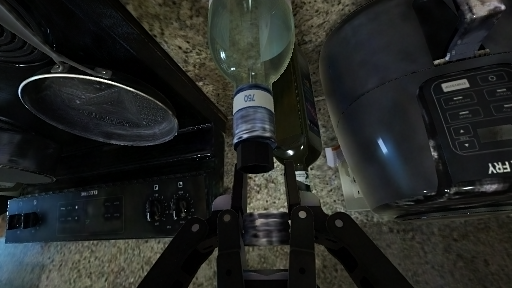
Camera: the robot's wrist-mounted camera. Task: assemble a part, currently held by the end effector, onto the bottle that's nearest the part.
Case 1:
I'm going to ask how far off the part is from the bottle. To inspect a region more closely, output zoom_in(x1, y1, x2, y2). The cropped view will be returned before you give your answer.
zoom_in(190, 110, 340, 260)
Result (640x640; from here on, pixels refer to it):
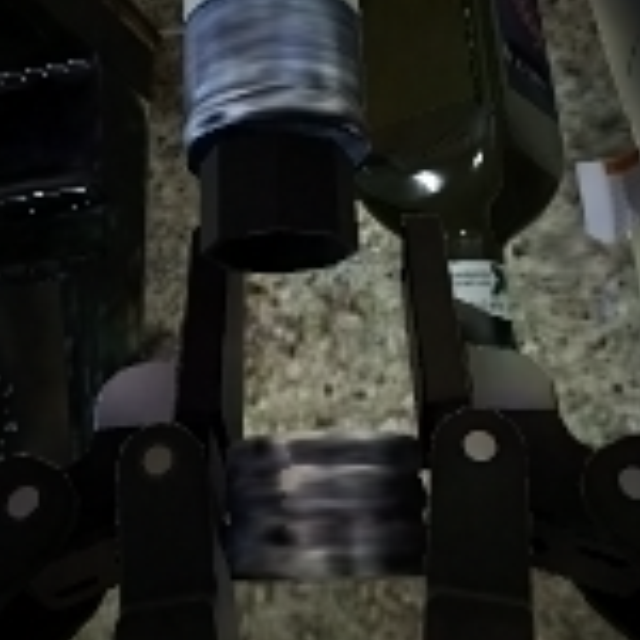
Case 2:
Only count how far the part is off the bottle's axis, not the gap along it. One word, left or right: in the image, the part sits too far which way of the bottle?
right
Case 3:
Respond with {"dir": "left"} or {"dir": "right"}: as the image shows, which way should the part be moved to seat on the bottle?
{"dir": "left"}
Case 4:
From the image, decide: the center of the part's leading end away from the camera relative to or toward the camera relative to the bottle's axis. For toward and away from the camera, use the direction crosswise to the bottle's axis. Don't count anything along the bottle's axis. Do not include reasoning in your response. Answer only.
away
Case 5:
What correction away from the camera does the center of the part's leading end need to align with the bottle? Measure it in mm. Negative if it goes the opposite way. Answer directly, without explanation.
-10
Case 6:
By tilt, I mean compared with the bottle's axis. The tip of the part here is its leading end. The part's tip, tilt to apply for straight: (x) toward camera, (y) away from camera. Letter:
x
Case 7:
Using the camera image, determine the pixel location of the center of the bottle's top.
(279, 252)
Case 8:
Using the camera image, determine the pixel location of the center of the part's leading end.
(323, 445)
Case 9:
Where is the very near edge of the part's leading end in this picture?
(324, 428)
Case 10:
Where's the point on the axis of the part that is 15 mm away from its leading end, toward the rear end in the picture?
(327, 555)
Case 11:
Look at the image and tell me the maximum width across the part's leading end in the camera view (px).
197 px
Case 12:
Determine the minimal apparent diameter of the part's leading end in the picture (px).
31 px
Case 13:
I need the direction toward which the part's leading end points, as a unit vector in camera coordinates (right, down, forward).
[-0.02, -0.89, 0.45]
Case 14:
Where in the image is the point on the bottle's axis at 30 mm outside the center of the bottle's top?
(286, 461)
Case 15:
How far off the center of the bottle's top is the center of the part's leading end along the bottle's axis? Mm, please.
27 mm
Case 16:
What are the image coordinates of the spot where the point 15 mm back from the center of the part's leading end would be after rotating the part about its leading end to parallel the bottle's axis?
(328, 555)
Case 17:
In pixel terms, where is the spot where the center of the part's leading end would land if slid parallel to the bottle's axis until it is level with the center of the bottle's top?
(314, 270)
